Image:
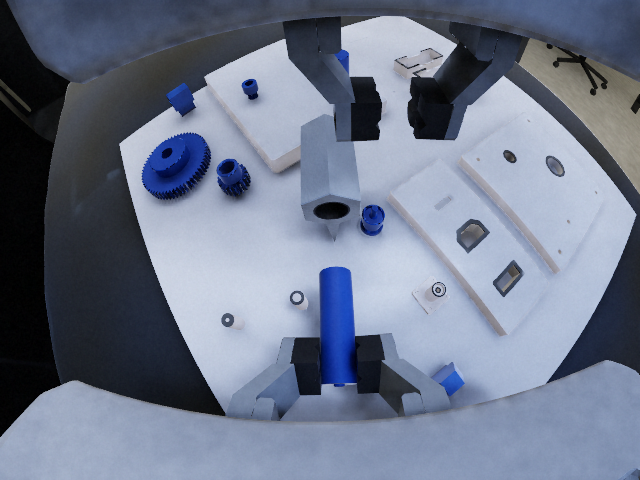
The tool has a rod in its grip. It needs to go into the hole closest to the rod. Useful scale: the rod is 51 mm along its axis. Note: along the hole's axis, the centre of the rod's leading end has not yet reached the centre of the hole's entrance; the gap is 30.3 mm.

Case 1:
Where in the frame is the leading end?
[335, 272]
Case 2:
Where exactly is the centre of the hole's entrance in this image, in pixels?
[331, 211]
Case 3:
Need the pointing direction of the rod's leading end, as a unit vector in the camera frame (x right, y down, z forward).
[-0.01, -0.85, 0.53]
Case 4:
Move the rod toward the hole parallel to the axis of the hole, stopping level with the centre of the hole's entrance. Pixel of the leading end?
[331, 213]
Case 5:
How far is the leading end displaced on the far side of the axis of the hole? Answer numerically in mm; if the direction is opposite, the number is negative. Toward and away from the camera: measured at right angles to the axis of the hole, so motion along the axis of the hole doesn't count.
2.1
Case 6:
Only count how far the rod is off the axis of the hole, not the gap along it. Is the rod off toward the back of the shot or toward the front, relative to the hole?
Toward the back
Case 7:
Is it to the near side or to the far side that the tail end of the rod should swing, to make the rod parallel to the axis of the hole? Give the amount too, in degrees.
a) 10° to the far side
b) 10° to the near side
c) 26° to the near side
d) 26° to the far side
a
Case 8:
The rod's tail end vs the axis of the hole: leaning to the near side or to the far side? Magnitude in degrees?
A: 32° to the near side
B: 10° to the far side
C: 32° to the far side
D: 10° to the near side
D
